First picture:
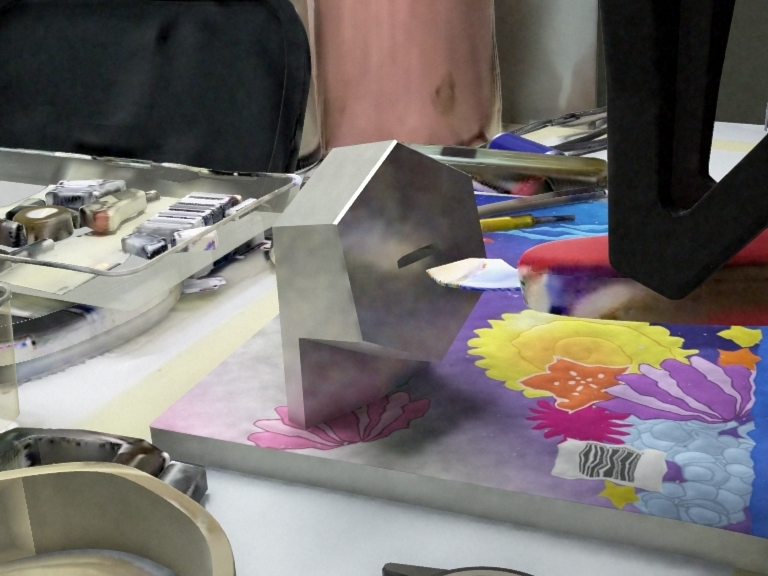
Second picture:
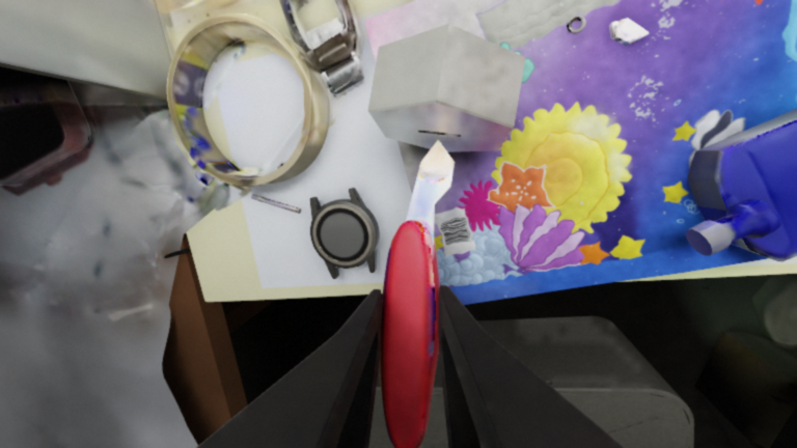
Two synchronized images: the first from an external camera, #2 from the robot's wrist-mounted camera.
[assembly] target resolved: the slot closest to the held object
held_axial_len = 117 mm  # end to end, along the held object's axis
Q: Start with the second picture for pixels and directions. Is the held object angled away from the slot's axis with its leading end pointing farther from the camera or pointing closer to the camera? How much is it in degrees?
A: Closer, 1°
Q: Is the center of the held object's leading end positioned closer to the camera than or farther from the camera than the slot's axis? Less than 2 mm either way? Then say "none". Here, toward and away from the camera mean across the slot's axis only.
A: Farther
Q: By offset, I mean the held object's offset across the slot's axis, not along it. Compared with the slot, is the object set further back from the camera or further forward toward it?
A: Further back
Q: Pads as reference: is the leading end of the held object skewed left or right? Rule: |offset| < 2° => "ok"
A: Right
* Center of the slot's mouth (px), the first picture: (420, 254)
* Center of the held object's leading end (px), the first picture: (426, 271)
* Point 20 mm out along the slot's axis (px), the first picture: (485, 253)
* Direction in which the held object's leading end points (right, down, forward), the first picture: [-0.75, -0.01, 0.66]
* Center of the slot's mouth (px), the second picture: (439, 133)
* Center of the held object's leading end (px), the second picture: (438, 139)
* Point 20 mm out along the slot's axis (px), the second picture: (430, 187)
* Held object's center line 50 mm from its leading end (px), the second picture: (426, 271)
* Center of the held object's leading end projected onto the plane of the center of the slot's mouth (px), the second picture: (439, 136)
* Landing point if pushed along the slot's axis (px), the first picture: (423, 271)
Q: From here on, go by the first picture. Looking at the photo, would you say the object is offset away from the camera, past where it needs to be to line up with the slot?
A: Yes
